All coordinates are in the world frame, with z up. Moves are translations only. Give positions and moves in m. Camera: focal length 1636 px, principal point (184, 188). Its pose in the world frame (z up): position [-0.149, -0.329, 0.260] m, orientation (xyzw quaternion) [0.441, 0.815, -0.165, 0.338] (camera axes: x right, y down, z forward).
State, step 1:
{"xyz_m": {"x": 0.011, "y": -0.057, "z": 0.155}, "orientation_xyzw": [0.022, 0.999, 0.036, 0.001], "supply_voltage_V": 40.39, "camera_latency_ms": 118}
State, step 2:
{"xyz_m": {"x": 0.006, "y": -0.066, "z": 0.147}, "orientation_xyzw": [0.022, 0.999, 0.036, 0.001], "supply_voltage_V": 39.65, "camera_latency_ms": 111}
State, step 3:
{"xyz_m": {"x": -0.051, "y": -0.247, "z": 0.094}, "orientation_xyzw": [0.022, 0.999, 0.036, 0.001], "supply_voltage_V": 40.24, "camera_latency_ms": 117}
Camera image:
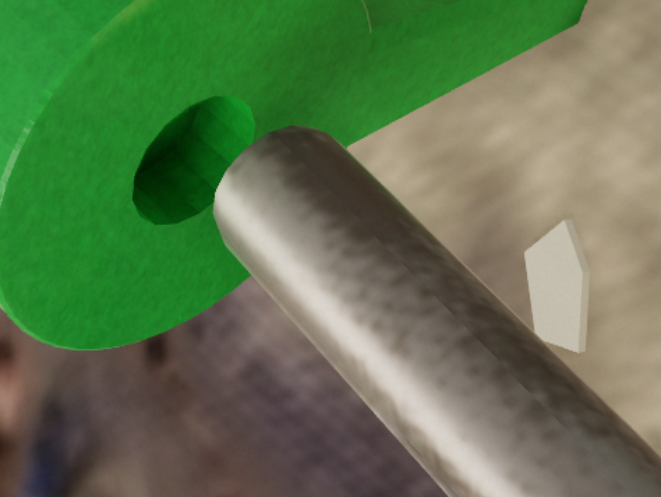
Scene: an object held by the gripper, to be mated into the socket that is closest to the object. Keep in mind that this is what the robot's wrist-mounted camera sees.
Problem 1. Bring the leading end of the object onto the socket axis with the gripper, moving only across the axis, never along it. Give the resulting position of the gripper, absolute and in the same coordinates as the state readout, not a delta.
{"x": -0.046, "y": -0.247, "z": 0.095}

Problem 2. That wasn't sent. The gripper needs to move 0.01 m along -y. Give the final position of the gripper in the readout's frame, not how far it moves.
{"x": -0.051, "y": -0.257, "z": 0.094}
